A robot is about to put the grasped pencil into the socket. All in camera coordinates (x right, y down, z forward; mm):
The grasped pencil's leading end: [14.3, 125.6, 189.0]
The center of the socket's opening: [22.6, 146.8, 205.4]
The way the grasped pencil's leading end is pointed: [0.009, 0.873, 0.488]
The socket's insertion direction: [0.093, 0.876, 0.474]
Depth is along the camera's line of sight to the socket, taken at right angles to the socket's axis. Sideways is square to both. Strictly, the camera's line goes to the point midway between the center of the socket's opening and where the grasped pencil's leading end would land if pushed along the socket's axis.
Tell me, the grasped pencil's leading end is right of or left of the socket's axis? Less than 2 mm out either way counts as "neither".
left
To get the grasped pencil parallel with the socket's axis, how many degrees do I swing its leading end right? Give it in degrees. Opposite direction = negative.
+5
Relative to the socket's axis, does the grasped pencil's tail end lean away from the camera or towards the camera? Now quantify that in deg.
towards, 1°
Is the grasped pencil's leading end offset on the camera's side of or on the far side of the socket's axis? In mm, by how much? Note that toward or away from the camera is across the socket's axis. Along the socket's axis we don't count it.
camera's side, 4 mm
